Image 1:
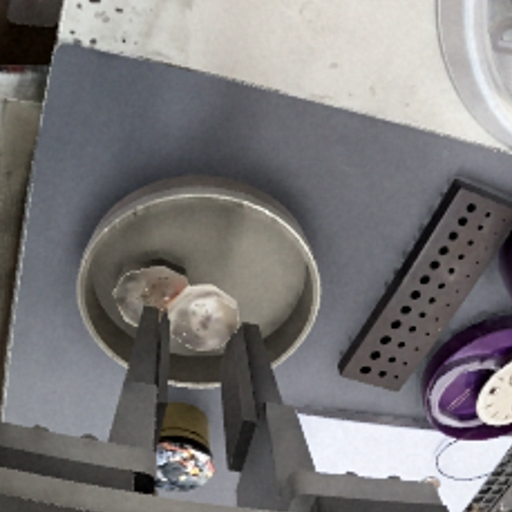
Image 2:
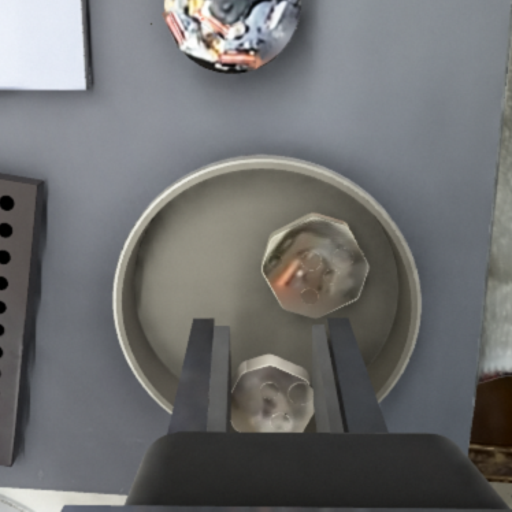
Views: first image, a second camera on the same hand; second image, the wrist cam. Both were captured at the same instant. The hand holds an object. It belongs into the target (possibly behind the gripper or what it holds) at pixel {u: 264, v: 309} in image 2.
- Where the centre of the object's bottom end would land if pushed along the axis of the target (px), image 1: (203, 271)
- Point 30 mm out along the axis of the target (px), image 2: (265, 373)
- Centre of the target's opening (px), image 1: (198, 301)
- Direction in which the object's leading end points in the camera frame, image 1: [0.04, -0.41, 0.91]
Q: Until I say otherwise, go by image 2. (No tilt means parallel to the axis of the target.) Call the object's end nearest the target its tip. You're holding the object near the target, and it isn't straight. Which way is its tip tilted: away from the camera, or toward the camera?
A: toward
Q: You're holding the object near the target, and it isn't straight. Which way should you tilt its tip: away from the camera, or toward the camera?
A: away
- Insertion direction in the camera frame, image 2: [0.07, -0.21, 0.98]
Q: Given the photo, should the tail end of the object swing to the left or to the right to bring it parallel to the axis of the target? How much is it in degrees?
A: 1° left
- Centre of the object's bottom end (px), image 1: (203, 313)
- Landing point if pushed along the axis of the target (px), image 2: (268, 352)
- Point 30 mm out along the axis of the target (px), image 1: (198, 375)
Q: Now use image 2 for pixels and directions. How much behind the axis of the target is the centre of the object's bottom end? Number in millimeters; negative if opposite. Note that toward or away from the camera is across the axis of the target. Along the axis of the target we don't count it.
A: 10.4
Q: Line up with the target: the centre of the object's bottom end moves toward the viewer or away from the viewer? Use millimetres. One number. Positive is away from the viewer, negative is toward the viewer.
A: -10.4
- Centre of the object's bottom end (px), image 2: (270, 393)
